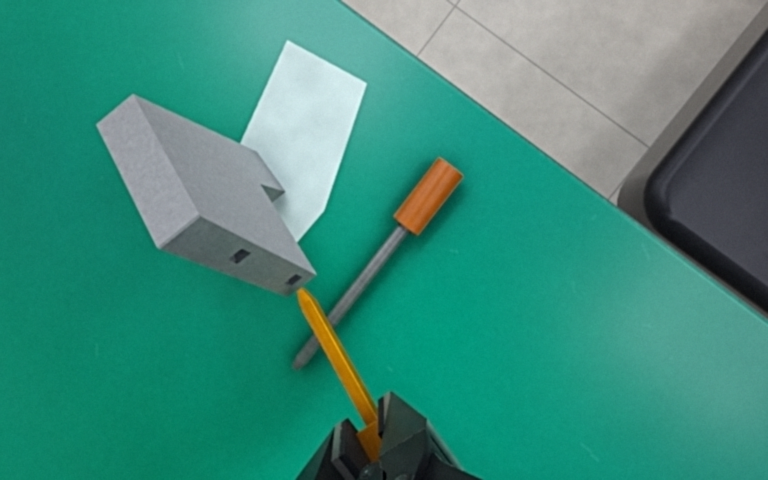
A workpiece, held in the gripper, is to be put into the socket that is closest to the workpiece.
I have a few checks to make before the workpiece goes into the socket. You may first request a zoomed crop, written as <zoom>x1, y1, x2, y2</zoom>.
<zoom>250, 240, 370, 360</zoom>
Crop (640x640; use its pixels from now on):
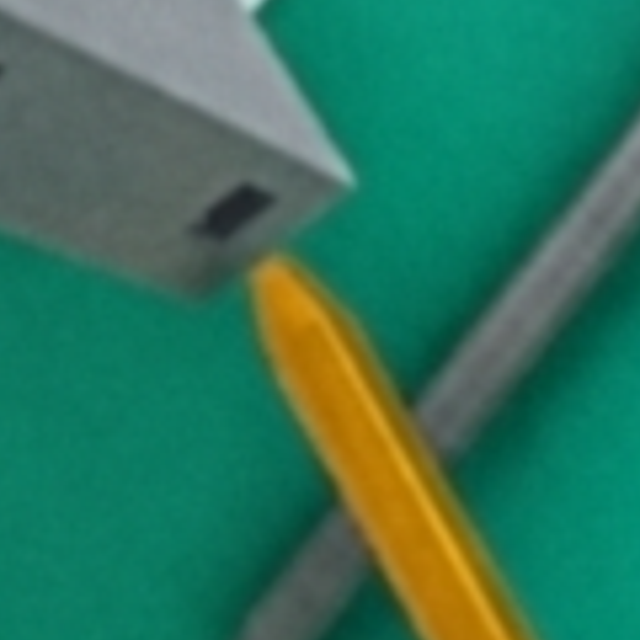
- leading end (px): (268, 264)
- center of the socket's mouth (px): (230, 214)
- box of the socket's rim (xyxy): [179, 180, 280, 247]
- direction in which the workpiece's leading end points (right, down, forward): [-0.51, -0.80, 0.31]
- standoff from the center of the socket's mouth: 0.47 cm
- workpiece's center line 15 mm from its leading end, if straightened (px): (375, 440)
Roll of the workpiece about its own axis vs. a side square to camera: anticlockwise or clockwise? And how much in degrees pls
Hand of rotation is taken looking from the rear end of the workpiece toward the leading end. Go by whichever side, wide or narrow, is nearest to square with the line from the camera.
Unclear from this view: probably between 3° anticlockwise and 37° anticlockwise. I'd look again from closer, or from another side.
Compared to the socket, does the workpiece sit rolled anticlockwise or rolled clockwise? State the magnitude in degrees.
Can't tell exactly from this view: somewhere between 12° clockwise and 22° anticlockwise. I'd look again from closer, or from another side.
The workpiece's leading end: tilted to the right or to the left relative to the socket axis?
right
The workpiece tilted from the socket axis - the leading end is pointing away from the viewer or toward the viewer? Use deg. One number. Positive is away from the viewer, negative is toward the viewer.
-6
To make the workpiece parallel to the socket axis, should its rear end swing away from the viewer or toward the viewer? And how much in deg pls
6° toward
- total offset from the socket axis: 0.05 cm
